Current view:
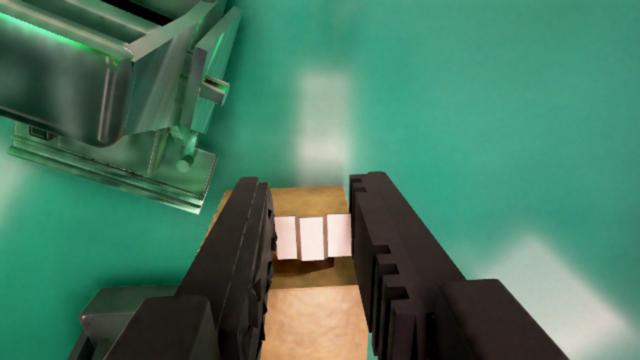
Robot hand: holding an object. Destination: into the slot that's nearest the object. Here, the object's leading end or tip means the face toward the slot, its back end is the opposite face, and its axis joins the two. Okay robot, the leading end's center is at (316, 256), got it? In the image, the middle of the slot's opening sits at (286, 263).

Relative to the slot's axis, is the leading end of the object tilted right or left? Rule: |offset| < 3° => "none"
none
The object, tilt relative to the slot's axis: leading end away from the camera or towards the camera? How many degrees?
1.9° towards
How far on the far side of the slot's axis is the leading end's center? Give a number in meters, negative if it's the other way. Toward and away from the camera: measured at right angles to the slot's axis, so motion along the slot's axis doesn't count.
-0.004
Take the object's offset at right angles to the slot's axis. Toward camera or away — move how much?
4 mm away from the camera.
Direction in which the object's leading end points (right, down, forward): [0.03, 0.92, 0.38]
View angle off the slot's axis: 52.2°
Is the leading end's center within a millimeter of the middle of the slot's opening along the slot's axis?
No
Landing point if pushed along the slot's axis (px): (316, 272)
